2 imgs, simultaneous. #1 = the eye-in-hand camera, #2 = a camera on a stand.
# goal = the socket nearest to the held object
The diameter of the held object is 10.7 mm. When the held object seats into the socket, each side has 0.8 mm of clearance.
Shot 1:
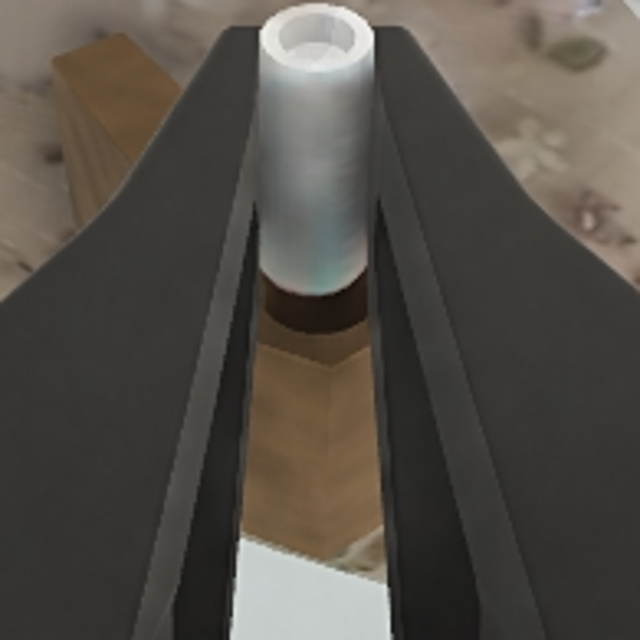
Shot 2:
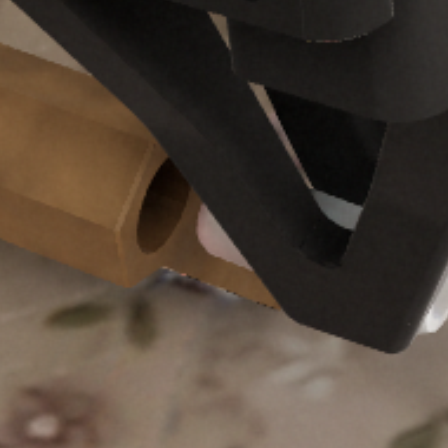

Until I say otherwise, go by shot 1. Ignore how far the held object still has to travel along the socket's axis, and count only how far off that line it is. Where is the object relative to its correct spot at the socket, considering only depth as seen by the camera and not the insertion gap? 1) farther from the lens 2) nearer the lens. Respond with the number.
2

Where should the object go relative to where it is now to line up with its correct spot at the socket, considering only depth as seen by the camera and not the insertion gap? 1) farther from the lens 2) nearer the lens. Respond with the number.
1

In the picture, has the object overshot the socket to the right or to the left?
It has overshot to the left.

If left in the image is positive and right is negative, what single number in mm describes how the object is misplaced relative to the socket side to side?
+1 mm

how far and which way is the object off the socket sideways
1 mm left
